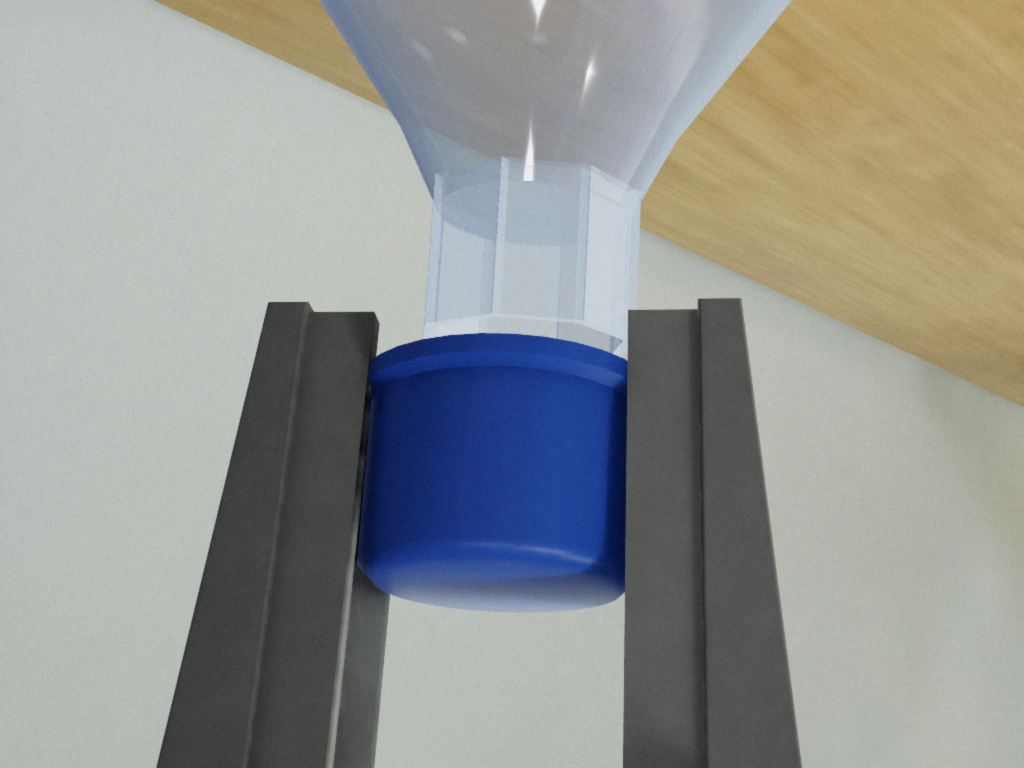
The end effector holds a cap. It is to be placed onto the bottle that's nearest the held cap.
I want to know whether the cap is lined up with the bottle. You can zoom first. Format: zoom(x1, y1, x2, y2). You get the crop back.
zoom(170, 110, 770, 710)
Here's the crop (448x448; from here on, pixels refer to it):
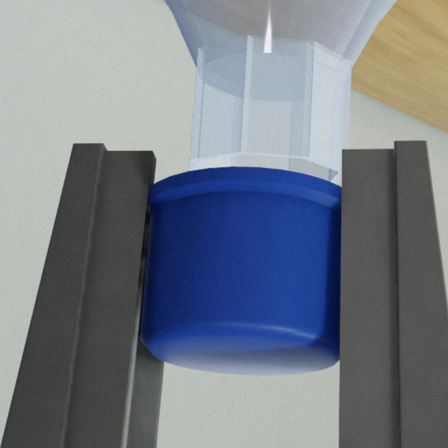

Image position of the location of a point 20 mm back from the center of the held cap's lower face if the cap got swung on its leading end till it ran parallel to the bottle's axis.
(243, 340)

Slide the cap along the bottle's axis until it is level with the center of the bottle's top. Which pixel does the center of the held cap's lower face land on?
(255, 154)

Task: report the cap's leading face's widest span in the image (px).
220 px

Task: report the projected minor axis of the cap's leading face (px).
78 px

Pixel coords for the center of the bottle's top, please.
(265, 173)

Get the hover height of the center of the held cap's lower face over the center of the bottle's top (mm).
9 mm

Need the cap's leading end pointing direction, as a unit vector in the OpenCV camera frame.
[0.04, -0.93, 0.36]

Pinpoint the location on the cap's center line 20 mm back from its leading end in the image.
(245, 337)

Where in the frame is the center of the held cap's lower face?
(251, 210)

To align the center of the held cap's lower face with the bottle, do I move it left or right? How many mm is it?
right, 2 mm

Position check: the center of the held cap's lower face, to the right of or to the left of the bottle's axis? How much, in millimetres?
left, 2 mm

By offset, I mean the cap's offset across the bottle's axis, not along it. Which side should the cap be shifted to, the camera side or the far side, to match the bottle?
The far side, 12 mm.

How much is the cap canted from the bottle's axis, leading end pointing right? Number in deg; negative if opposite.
-1

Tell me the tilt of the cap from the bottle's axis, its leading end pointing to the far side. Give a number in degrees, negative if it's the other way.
10

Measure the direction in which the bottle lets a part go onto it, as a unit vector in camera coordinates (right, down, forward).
[0.06, -0.98, 0.20]
